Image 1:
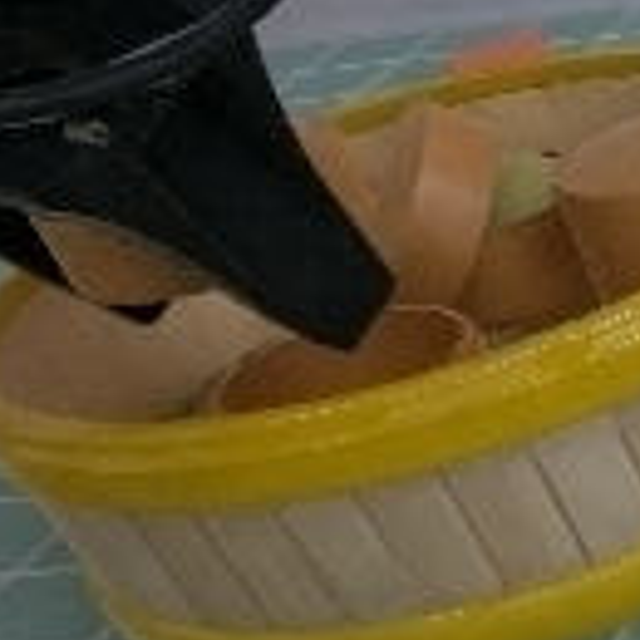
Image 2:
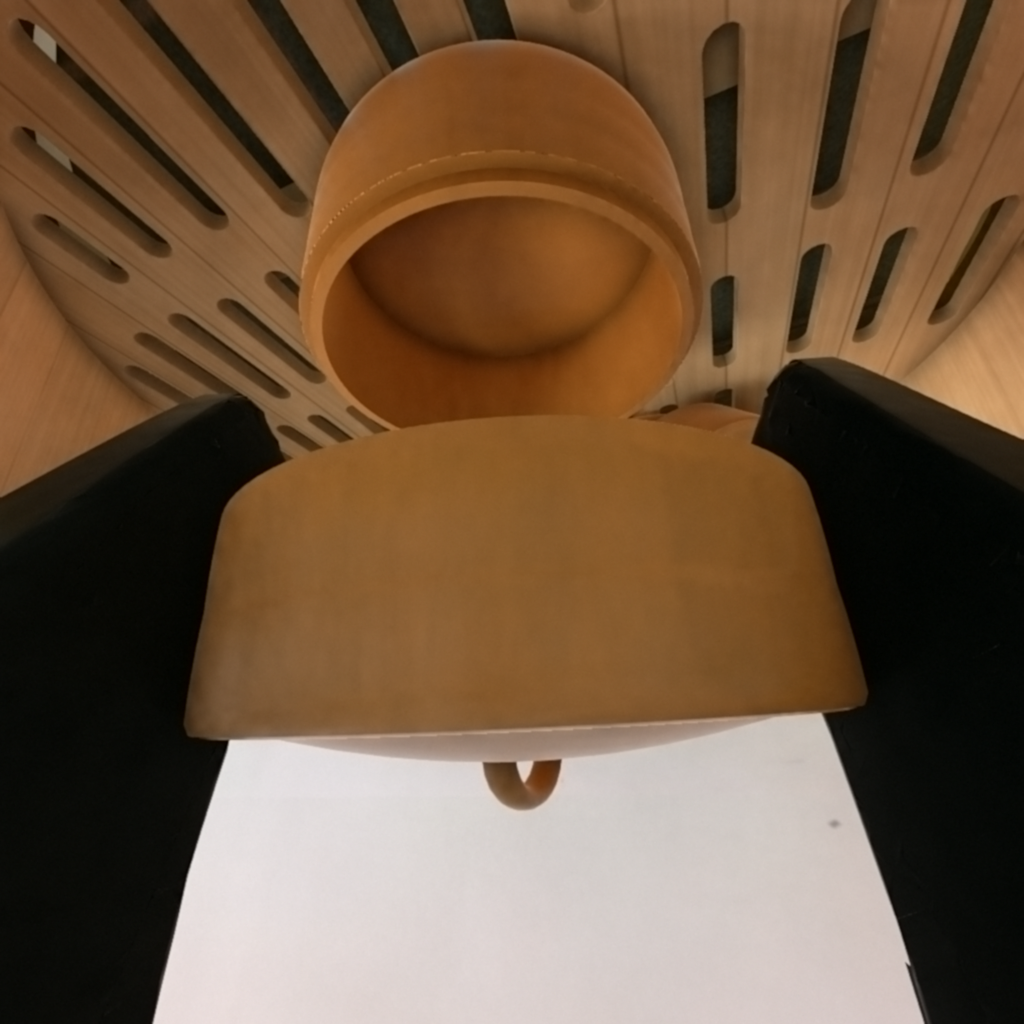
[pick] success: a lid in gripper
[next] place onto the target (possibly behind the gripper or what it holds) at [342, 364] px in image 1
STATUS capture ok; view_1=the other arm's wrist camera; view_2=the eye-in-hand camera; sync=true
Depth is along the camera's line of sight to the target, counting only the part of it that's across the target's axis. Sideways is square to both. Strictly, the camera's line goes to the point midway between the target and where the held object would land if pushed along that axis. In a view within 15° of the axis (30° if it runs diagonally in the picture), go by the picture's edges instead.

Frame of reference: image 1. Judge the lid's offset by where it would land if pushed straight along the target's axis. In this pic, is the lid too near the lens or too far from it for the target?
Too near
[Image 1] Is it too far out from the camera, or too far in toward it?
Too far in toward the camera, 2.7 mm.
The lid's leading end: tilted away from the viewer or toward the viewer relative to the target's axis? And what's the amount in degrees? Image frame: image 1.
toward, 1°
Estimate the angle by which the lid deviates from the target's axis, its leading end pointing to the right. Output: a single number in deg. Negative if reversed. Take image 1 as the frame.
-1
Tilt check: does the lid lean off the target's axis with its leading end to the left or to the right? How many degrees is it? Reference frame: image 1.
left, 1°
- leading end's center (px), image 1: [229, 242]
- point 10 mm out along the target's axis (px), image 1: [320, 326]
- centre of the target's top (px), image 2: [503, 362]
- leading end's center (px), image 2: [517, 555]
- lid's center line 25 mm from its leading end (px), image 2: [528, 794]
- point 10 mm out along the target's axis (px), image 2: [505, 415]
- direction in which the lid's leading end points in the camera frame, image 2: [-0.04, -0.93, 0.36]
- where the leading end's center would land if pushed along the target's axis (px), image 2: [507, 328]
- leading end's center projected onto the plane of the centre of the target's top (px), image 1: [314, 379]
